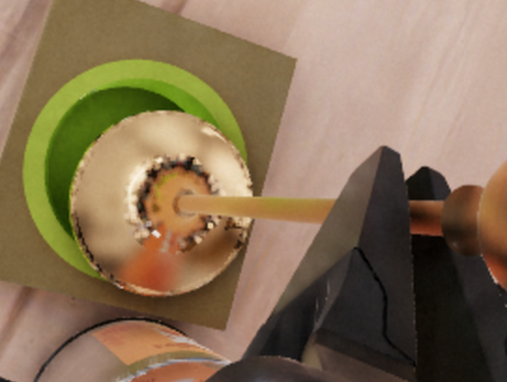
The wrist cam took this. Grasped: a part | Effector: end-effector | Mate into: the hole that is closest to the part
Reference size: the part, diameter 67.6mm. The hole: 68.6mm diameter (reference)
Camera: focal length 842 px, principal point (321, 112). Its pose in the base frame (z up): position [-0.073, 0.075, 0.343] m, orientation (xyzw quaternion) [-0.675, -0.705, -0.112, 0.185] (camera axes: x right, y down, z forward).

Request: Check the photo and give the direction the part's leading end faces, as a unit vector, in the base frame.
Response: [-0.01, -0.01, -1.00]
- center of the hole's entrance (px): (141, 170)
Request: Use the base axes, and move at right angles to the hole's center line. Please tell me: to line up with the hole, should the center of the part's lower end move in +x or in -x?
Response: -x
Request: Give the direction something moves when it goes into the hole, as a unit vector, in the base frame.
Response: [0.00, 0.00, -1.00]
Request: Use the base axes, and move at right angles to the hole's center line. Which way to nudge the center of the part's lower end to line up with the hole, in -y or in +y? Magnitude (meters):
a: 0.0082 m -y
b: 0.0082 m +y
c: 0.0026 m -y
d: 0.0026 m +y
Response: a
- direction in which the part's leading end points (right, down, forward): [-0.42, 0.08, 0.90]
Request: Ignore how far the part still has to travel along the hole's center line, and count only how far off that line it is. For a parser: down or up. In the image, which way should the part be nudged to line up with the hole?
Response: up
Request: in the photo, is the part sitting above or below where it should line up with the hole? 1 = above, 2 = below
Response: 2
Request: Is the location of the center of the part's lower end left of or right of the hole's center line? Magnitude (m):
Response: right, 0.0079 m
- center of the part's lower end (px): (163, 202)
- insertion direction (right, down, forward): [-0.41, 0.09, 0.91]
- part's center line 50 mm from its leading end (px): (202, 204)
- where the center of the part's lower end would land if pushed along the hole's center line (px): (162, 202)
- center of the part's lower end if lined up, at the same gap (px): (142, 170)
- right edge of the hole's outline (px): (230, 171)
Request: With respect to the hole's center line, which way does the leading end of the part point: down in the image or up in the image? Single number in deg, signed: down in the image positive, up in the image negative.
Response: -1
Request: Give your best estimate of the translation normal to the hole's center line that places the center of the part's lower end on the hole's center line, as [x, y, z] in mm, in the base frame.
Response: [-11.5, -8.2, 0.0]
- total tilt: 1 degree
